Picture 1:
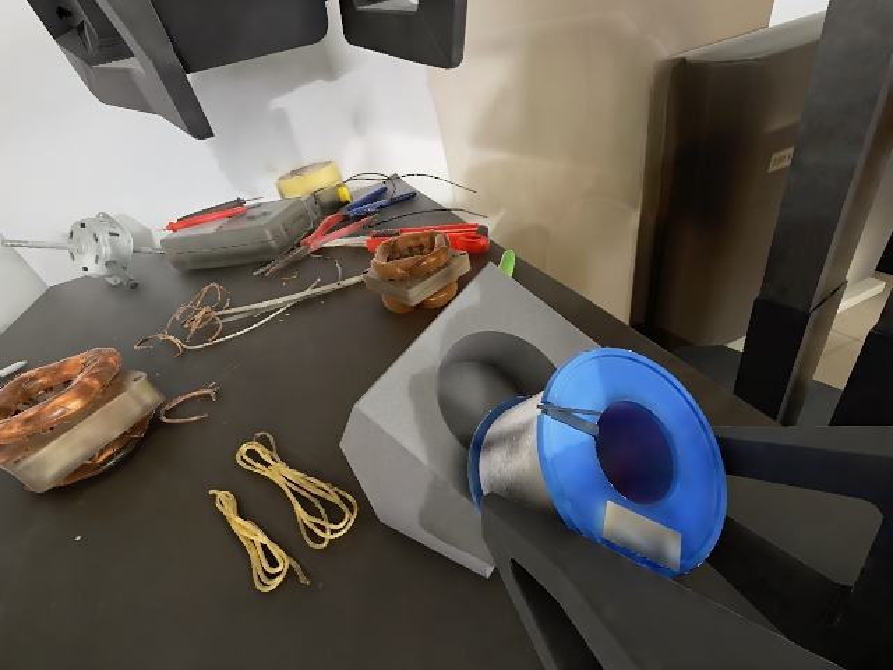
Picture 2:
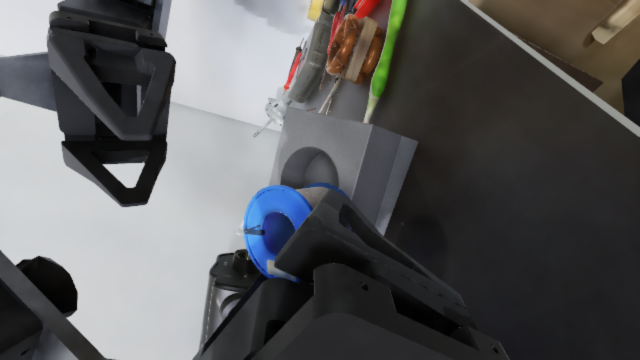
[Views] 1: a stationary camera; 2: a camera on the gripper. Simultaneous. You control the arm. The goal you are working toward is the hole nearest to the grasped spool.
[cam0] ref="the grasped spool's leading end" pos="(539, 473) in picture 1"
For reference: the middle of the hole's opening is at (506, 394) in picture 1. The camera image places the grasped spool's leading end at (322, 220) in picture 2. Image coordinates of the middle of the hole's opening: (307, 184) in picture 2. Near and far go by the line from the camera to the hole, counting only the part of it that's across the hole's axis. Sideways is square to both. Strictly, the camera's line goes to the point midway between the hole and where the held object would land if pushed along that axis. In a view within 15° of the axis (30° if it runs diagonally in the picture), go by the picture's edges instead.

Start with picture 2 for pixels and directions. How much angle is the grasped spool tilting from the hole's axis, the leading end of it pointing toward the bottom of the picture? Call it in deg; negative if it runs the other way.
-5
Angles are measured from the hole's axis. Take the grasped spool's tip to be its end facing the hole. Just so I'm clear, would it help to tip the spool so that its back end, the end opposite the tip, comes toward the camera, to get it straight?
No
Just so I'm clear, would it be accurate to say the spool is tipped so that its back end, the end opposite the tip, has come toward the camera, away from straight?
Yes
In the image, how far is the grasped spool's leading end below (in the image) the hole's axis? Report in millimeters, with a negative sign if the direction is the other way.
23.5
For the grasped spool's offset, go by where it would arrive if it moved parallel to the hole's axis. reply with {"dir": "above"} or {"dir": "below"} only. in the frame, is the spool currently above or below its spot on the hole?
{"dir": "below"}
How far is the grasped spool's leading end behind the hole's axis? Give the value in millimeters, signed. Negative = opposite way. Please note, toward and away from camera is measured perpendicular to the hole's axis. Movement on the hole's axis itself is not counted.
-13.1
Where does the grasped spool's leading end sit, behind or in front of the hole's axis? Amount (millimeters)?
In front, 13.1 mm
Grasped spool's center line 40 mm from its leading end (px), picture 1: (634, 451)
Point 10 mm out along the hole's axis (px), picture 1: (519, 382)
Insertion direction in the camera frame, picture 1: [-0.31, 0.49, 0.82]
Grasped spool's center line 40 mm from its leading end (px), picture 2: (279, 234)
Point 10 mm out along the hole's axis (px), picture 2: (297, 183)
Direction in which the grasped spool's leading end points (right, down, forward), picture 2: [0.55, -0.05, 0.83]
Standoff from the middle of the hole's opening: 2.9 mm
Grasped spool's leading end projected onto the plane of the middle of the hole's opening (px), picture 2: (325, 220)
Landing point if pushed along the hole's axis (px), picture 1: (534, 475)
